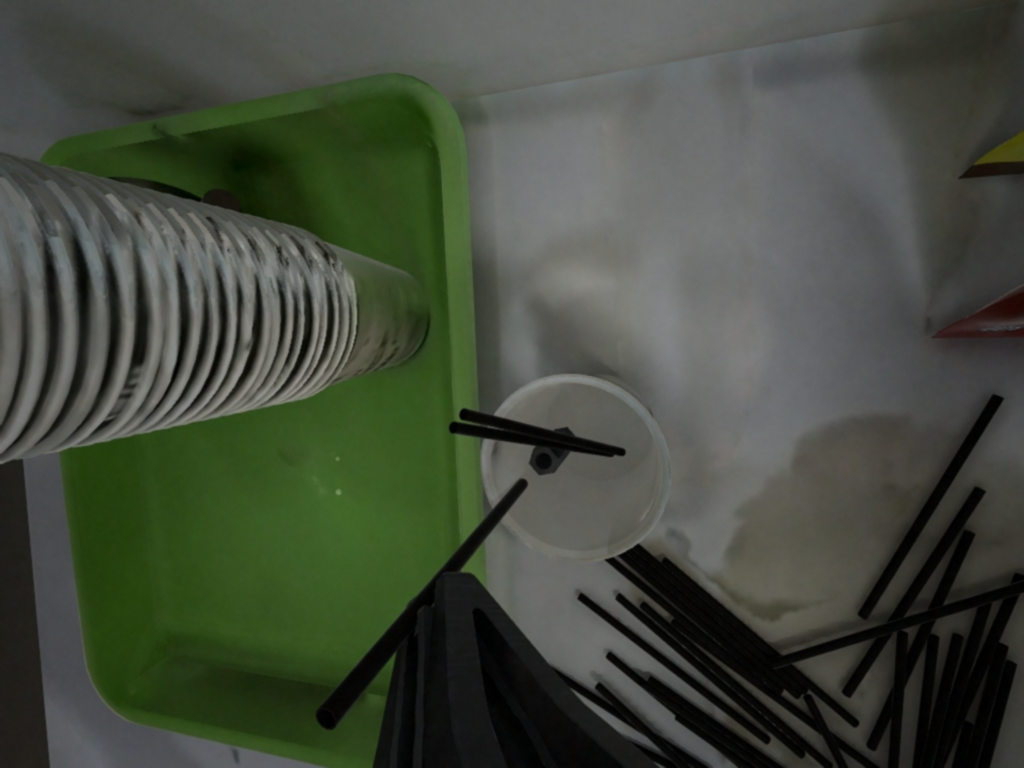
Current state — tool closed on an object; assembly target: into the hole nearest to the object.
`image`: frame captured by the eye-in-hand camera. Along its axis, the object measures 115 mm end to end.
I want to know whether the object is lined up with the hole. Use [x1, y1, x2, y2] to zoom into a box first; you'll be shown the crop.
[470, 410, 570, 510]
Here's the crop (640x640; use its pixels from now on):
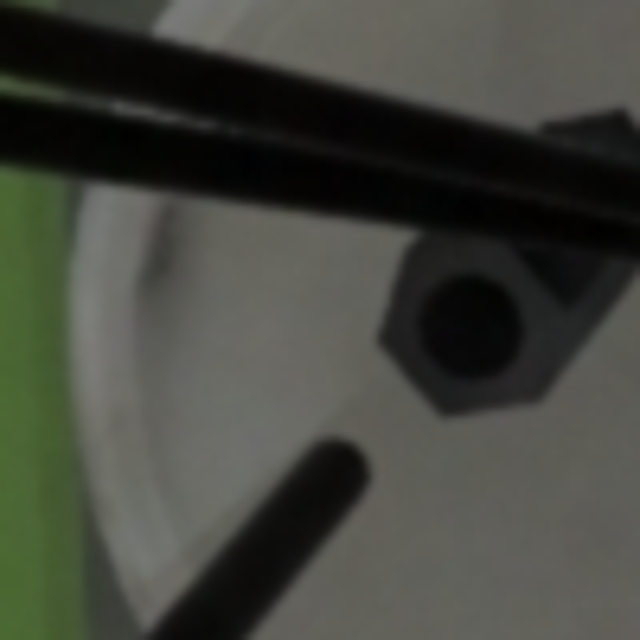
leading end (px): [336, 471]
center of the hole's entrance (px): [470, 327]
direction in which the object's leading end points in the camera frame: [0.31, -0.17, 0.94]
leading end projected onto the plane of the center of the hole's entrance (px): [469, 325]
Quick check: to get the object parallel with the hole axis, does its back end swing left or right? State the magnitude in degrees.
right, 2 deg
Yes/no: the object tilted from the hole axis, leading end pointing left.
no
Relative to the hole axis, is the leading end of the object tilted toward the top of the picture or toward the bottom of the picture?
up
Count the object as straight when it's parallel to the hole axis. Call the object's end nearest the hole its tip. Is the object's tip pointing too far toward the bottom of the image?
No
